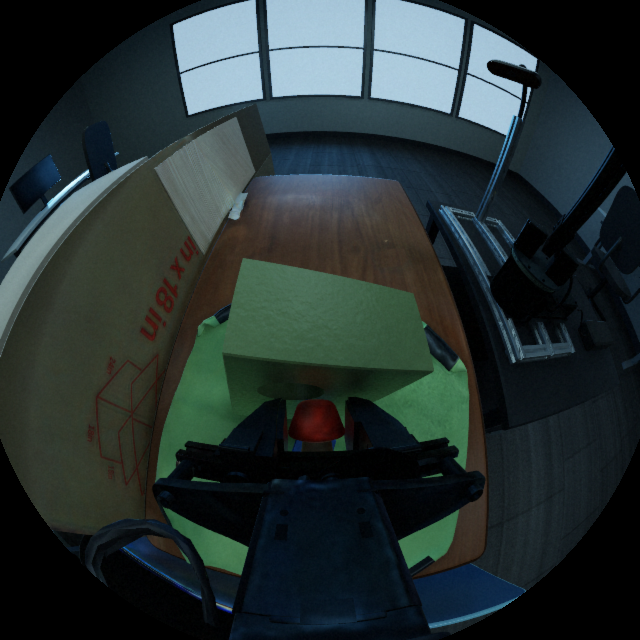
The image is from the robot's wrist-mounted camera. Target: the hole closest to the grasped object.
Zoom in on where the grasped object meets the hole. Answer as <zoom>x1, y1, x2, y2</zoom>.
<zoom>250, 300, 440, 490</zoom>
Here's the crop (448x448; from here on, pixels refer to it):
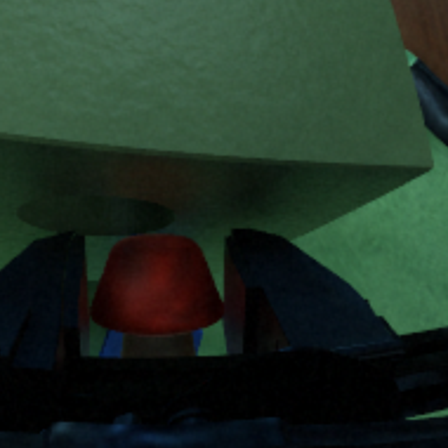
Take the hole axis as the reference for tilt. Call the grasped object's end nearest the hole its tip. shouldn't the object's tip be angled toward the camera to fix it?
no
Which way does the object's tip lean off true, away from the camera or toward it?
Toward
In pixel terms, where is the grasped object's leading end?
(155, 234)
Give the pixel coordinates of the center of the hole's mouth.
(96, 218)
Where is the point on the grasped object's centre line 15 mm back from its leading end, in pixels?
(157, 309)
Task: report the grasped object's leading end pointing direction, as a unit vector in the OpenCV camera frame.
[-0.02, -0.96, 0.28]
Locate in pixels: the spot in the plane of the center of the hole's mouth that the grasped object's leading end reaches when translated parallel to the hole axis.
(155, 217)
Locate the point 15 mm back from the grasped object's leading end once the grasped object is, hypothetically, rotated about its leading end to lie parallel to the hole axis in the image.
(157, 310)
